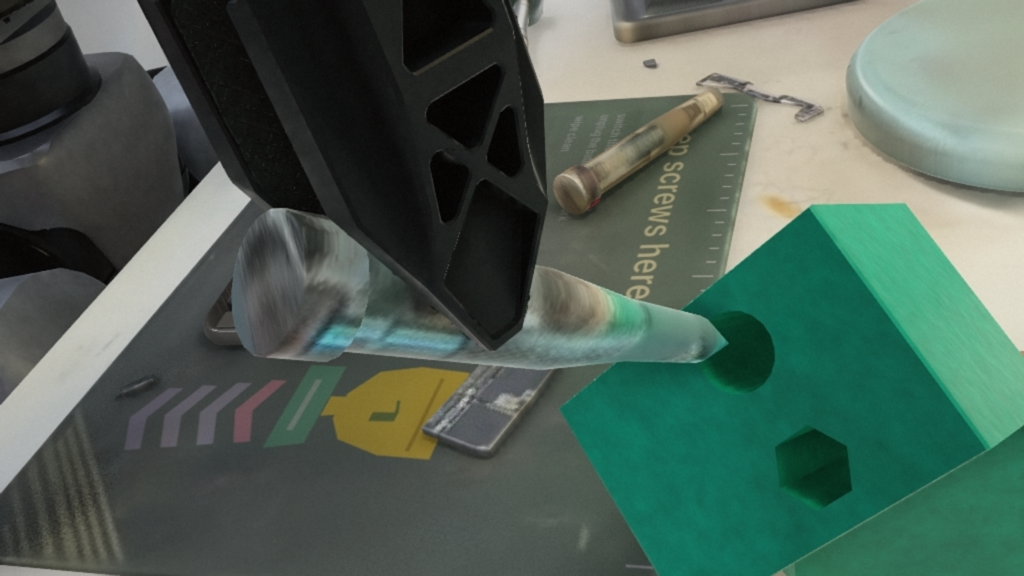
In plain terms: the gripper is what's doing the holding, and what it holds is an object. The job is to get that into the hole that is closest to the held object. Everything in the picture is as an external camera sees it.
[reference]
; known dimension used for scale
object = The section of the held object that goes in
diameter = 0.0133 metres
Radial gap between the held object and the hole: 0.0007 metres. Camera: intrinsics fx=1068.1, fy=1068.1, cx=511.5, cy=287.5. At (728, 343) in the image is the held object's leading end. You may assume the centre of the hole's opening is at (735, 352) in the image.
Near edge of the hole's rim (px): (773, 343)
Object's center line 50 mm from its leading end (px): (513, 314)
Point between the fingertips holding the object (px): (452, 321)
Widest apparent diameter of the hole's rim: 84 px
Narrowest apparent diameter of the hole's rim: 75 px
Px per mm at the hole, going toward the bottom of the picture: 5.7
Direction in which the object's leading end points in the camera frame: [0.75, 0.12, 0.65]
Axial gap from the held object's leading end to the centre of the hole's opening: 2.9 mm
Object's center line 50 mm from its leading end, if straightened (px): (564, 383)
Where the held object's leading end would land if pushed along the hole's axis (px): (736, 341)

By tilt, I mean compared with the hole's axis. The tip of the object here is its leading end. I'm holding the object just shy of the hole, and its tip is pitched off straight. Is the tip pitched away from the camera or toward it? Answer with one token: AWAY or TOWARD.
TOWARD

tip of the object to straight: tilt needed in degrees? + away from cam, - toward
+8°

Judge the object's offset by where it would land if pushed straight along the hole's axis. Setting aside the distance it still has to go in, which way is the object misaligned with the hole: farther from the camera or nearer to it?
Nearer

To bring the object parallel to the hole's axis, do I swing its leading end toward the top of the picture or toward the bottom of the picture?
Up

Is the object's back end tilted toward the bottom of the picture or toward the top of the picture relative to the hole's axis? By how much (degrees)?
Up, 13°

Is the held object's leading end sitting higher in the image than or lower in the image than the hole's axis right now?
Higher
